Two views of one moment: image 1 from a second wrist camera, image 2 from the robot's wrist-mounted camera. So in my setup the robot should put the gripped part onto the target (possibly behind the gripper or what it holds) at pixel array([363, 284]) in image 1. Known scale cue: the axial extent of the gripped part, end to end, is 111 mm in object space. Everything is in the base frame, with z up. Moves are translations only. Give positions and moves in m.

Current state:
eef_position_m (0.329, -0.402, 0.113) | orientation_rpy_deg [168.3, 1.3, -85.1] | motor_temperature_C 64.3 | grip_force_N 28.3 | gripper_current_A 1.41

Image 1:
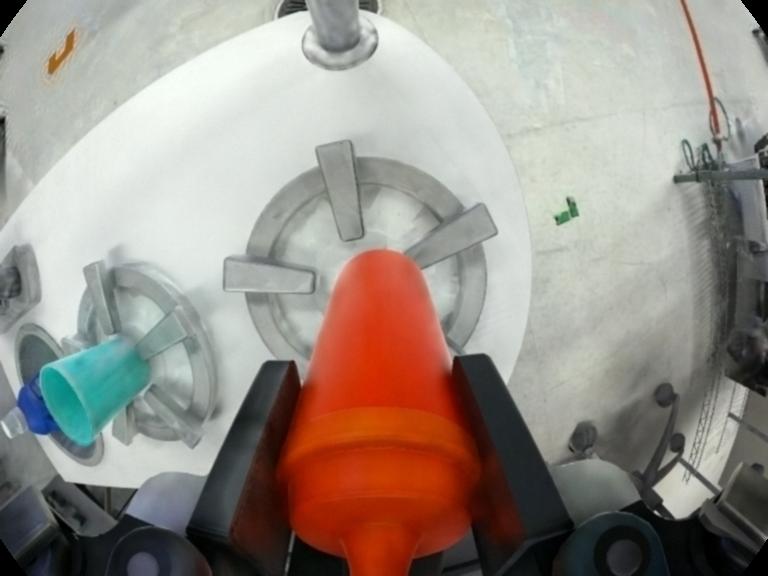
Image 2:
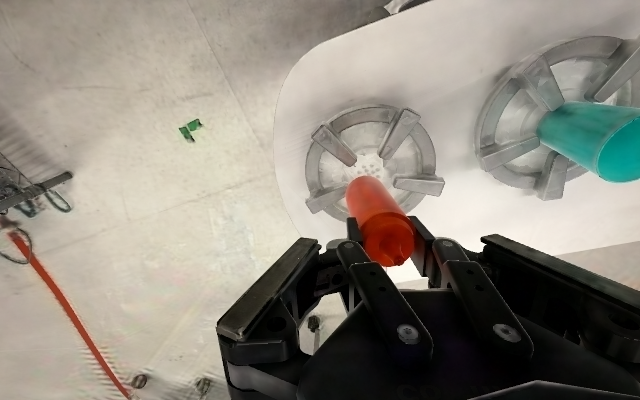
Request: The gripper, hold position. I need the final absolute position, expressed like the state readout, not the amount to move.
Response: (0.329, -0.402, 0.113)
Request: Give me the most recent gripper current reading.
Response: 1.41 A
